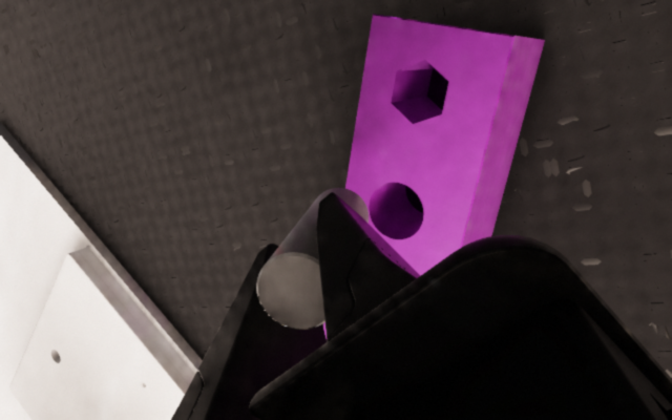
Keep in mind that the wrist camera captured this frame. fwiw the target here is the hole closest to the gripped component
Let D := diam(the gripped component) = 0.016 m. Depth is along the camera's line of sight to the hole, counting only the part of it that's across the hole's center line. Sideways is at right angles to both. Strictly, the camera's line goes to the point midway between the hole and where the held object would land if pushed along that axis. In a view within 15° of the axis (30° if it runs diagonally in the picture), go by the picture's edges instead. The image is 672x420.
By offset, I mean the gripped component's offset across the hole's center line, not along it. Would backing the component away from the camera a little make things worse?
Yes
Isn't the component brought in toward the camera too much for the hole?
No
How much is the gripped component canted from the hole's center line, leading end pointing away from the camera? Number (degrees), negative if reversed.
15.6
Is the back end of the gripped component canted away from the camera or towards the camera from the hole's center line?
towards
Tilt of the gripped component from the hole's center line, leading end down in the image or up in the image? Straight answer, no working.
up
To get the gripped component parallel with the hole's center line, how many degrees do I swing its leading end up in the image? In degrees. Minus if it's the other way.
-11.4
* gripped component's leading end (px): x=340, y=215
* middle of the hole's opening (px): x=395, y=211
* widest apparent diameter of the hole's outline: 59 px
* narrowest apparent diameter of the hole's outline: 52 px
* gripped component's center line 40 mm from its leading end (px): x=307, y=273
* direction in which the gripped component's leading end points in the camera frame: [0.18, -0.29, 0.94]
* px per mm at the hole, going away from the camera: 3.0
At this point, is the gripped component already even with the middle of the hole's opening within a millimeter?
no
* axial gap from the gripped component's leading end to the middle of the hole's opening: 17.6 mm
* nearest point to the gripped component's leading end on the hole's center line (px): x=369, y=227
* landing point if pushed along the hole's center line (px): x=368, y=200
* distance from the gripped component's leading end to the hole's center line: 9.3 mm
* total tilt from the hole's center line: 19.3 deg
